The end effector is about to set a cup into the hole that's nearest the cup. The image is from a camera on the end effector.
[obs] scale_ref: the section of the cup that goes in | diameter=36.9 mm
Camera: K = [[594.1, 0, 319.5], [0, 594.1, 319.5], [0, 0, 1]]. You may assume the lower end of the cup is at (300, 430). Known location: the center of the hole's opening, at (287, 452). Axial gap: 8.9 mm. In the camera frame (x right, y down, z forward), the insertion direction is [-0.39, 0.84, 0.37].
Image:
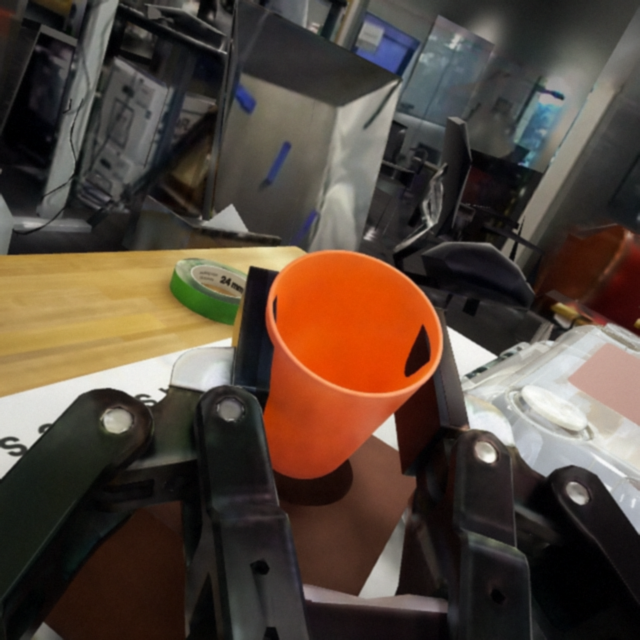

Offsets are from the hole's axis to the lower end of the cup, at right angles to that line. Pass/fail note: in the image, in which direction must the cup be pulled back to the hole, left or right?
Left
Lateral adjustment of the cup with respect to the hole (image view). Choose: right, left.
Left
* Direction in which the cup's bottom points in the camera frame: [-0.27, 0.61, 0.74]
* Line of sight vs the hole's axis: 56 deg
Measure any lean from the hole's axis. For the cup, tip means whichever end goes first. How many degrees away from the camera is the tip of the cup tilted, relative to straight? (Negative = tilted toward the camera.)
26°
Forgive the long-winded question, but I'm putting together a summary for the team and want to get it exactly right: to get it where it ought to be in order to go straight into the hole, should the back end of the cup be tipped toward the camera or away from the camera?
Away
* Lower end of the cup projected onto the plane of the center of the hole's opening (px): (288, 454)
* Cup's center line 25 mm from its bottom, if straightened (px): (335, 358)
